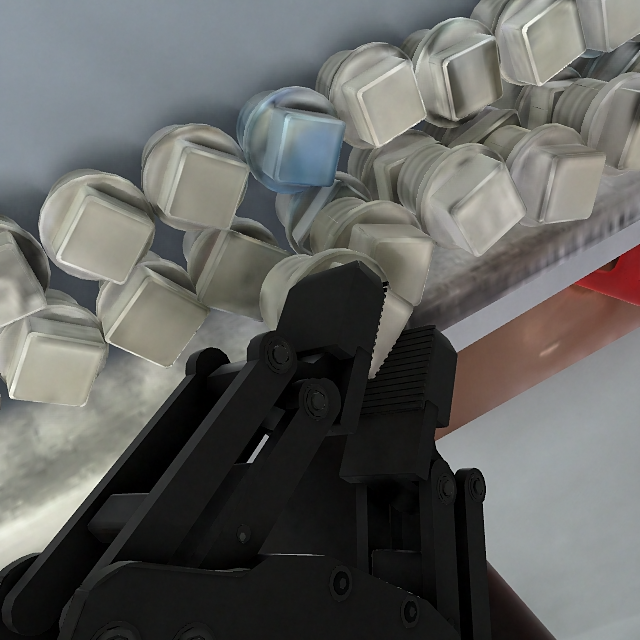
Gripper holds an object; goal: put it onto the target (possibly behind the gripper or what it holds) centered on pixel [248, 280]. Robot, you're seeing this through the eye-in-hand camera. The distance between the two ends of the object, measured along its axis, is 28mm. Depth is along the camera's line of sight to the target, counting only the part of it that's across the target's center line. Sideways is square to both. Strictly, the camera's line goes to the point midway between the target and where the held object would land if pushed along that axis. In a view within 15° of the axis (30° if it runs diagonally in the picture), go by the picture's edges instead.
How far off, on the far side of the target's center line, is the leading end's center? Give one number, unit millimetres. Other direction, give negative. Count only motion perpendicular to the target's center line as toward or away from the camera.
-2.0

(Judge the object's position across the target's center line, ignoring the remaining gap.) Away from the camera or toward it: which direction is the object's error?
Toward the camera.

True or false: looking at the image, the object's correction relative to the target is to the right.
False

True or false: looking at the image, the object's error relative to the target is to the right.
True

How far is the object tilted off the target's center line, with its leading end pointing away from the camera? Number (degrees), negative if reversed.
4.1

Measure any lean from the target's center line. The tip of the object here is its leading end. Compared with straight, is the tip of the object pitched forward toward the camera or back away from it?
The tip is pitched back away from the camera.

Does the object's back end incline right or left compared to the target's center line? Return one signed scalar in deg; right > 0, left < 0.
11.6

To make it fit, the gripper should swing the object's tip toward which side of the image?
Right

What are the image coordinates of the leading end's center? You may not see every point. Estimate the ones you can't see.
(295, 295)

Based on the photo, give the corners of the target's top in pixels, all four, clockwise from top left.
(231, 230), (299, 256), (265, 325), (196, 304)

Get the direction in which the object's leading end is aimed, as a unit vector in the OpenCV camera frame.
[-0.53, -0.25, 0.81]

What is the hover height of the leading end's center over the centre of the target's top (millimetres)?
22.0

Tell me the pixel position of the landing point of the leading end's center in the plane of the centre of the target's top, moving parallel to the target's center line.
(260, 260)
